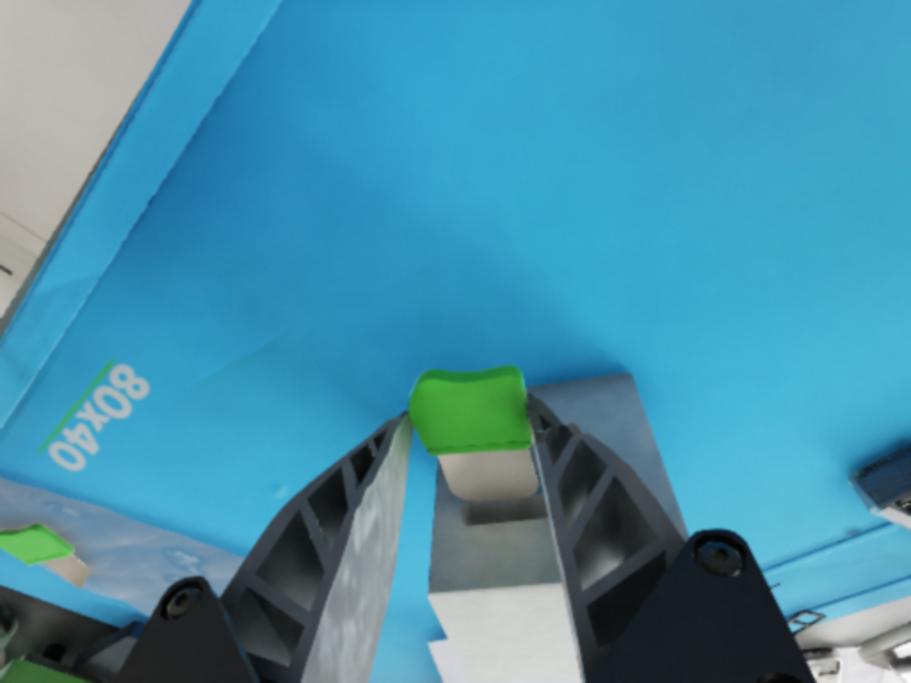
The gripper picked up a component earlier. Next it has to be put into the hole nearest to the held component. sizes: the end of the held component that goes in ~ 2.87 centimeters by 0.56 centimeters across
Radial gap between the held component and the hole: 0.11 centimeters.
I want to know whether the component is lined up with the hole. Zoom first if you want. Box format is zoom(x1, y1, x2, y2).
zoom(390, 320, 650, 580)
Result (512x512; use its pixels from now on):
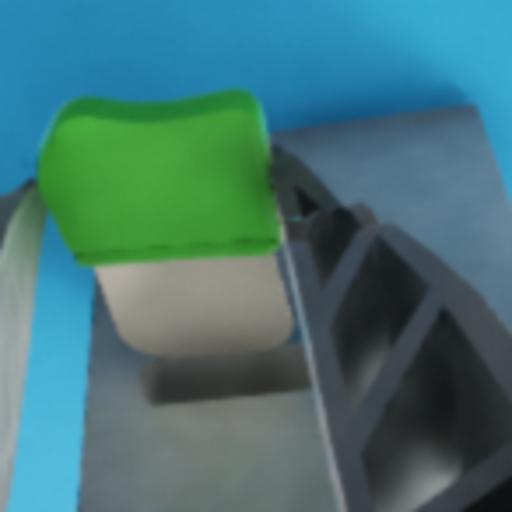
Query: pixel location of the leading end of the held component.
[212, 353]
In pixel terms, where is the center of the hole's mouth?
[247, 371]
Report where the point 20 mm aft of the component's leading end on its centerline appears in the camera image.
[182, 260]
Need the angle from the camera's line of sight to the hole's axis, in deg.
36
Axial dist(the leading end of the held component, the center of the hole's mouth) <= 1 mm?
Yes
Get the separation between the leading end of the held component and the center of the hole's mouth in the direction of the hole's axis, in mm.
0.5
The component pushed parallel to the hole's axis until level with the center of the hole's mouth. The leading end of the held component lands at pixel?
[213, 355]
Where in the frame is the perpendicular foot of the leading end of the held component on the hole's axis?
[246, 369]
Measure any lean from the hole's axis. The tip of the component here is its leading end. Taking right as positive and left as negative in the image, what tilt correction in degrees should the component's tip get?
-2°
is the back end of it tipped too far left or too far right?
left
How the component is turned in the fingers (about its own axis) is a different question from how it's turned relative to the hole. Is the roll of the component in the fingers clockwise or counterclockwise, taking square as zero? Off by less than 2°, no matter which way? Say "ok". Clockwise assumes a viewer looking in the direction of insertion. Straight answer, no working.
Clockwise
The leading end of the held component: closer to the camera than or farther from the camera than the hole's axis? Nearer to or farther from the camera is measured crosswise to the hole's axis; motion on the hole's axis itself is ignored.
Farther
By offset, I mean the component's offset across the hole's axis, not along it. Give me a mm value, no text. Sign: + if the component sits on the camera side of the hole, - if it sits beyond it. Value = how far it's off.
-4.1
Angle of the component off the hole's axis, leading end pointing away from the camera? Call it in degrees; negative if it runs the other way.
-1
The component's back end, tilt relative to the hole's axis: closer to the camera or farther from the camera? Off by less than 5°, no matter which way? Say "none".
none
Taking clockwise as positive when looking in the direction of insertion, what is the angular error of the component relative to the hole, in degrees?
5°
